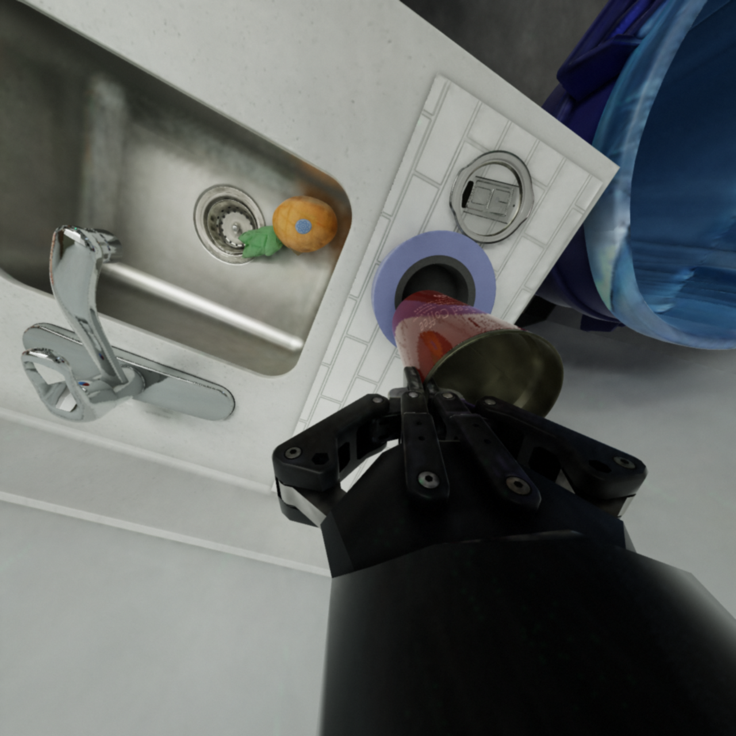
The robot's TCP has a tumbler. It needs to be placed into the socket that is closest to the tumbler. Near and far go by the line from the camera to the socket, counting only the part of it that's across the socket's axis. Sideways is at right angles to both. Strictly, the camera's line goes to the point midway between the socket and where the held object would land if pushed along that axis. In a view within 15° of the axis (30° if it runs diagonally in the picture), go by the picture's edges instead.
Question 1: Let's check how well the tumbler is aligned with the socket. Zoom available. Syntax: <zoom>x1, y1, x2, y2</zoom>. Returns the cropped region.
<zoom>350, 240, 550, 440</zoom>
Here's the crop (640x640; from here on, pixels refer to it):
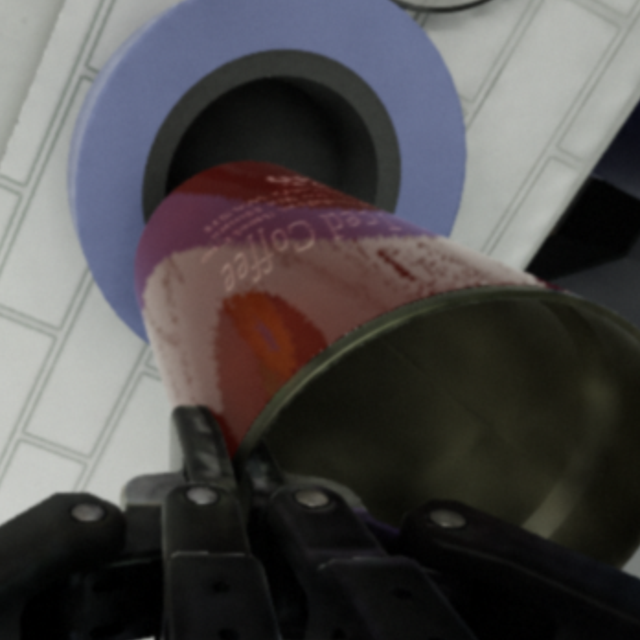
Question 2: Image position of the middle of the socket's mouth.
(271, 191)
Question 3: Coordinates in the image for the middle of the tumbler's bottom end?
(234, 265)
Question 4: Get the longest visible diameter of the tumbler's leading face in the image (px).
214 px
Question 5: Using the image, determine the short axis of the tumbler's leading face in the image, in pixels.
185 px
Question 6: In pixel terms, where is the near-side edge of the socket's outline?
(182, 135)
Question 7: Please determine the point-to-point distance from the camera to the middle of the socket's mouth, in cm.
30.4 cm
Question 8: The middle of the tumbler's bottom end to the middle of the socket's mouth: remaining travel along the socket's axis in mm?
17 mm
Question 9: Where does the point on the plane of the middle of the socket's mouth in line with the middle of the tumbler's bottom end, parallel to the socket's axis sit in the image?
(222, 255)
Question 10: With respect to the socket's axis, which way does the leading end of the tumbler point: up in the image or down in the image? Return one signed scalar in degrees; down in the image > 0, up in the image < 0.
-5
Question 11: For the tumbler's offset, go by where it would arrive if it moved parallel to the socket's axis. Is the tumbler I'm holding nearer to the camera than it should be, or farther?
It's nearer than it should be.
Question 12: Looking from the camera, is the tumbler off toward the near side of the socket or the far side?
Near side
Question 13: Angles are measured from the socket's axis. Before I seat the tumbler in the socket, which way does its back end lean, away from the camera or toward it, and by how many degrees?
Away from the camera, by 6 degrees.
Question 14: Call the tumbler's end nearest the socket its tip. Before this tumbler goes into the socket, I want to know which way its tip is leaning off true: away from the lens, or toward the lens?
Toward the lens
